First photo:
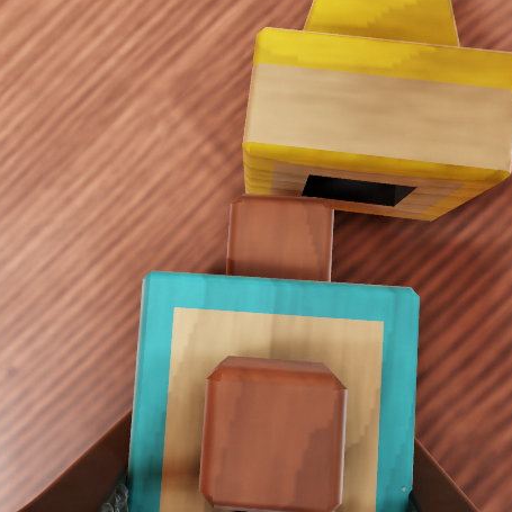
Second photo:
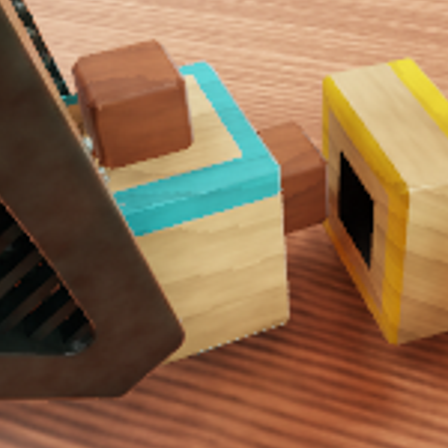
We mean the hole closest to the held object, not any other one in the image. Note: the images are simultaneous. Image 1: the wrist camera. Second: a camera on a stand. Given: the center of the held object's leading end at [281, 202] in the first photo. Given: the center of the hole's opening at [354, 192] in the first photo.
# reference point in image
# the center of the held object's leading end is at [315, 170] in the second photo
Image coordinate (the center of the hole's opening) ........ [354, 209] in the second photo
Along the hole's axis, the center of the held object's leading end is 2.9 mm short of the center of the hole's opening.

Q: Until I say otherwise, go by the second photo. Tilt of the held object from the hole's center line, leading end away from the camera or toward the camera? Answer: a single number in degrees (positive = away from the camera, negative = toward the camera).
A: 2

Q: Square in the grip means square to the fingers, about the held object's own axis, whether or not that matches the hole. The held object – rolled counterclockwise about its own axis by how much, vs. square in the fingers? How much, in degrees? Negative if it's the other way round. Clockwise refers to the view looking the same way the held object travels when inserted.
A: -1

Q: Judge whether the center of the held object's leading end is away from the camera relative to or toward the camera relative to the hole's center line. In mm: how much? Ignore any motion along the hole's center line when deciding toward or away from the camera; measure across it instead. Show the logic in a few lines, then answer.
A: The second photo: leading end at [315, 170], hole at [354, 209]
The first photo: leading end at [281, 202], hole at [354, 192]
Let g be the gap along the axis, d the offset away from the second photo's camera, and s the offset downward in the second photo
s ≈ -7.5 mm
In the second photo it looks 4.7 mm out along the axis: 0.95 g + 0.3 d + 0.01 s = 4.7
In the first photo it looks -9.8 mm across the axis (right is positive): -0.84 d + 0.55 s = -9.8
Solving: g = 2.9 mm, d = 6.8 mm
Answer: Away, 6.8 mm

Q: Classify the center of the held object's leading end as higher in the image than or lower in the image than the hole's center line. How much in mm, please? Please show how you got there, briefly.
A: Leading end at [315, 170], hole at [354, 209]
Gap along the axis ≈ 2.9 mm
Pushed straight in, it lands at [331, 166]
Its miss has a component of 47.6 px up in the image
Scale that way ≈ 6.33 px/mm
Offset = 47.6 / 6.33 = 7.5 mm
Answer: Higher, 7.5 mm

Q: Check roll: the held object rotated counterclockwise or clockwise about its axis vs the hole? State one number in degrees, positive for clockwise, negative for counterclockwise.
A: -1
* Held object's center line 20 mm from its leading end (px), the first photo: [272, 347]
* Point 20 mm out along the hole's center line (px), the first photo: [339, 334]
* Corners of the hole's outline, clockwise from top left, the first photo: [308, 174], [418, 187], [394, 207], [300, 196]
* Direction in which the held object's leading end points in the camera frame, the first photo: [0.07, -0.99, 0.09]
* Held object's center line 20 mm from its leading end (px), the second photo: [197, 204]
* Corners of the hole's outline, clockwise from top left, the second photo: [339, 147], [374, 202], [370, 273], [337, 216]
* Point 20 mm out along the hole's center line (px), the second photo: [230, 239]
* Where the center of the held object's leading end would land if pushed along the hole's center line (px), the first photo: [283, 181]
